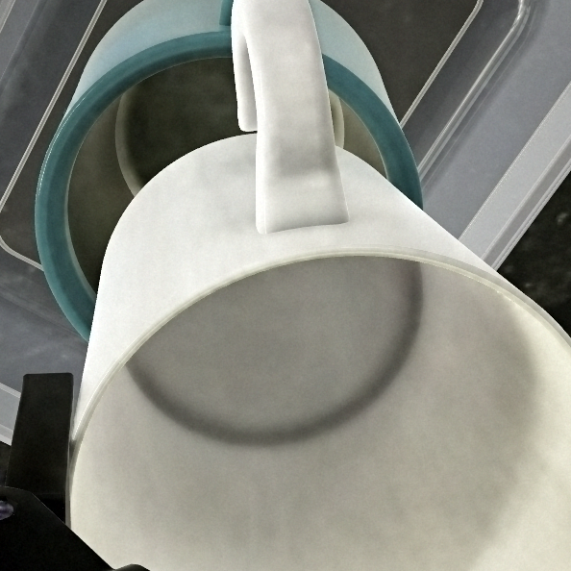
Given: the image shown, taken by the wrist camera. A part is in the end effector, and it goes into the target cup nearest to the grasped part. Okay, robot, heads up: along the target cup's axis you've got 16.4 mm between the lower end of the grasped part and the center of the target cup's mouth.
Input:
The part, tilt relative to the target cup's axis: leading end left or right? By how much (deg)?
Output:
left, 5.7 degrees
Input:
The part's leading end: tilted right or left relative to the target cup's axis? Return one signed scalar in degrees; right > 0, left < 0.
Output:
-5.7
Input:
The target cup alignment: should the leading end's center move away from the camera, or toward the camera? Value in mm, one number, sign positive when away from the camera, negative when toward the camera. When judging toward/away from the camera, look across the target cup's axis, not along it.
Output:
-8
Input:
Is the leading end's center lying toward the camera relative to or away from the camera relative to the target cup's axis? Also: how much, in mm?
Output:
away, 8 mm
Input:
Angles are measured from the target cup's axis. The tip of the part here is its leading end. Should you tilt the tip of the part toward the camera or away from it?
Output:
toward
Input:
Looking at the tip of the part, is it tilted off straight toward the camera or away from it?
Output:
Away
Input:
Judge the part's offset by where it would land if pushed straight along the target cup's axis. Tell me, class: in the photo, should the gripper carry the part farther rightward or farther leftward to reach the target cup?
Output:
It should carry it farther leftward.
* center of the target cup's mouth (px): (226,230)
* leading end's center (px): (263,294)
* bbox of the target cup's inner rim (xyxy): [50, 51, 407, 387]
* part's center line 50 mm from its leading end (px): (301,403)
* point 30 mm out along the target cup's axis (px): (225,284)
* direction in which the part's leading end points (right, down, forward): [-0.03, -0.37, 0.93]
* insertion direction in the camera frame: [0.07, -0.41, 0.91]
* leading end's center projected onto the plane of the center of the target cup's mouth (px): (261,264)
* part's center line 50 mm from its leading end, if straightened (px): (269,416)
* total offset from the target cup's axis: 11 mm
